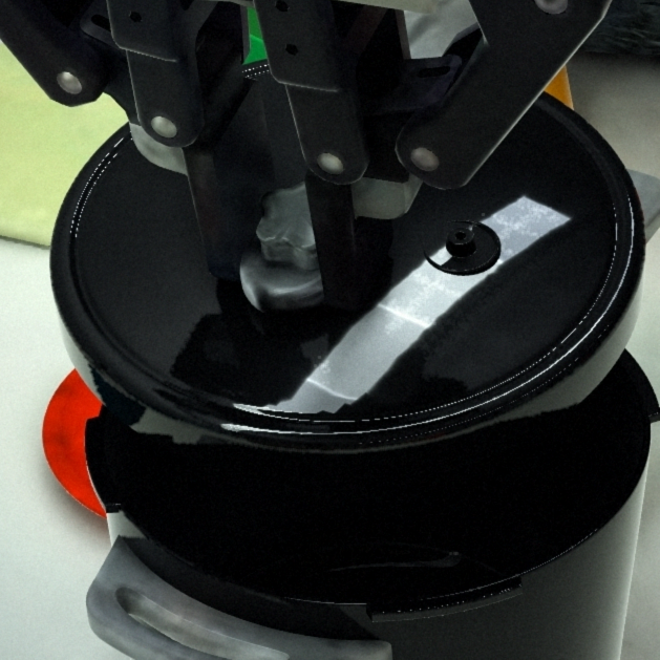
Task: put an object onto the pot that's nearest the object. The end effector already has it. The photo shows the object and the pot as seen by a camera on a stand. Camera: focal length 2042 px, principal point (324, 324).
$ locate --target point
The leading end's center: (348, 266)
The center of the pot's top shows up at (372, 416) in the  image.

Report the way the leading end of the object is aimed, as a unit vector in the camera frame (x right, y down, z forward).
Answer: [0.05, 0.71, 0.70]
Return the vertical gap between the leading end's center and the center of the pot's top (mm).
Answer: 20.4
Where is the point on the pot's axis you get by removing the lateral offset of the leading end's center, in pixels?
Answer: (371, 335)
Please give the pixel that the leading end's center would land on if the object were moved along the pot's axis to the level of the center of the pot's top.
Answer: (349, 346)
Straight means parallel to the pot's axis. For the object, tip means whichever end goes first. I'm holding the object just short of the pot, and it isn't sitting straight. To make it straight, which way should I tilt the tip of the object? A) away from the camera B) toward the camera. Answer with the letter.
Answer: B
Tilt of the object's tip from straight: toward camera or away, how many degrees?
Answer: Away, 10.0°
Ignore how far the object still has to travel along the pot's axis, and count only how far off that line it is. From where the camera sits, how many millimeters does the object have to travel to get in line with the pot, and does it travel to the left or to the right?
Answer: 4.5 mm, to the right
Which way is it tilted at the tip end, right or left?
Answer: right
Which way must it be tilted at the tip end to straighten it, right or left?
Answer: left
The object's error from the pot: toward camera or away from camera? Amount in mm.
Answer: Away from camera, 25.3 mm.
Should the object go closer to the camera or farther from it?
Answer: Closer
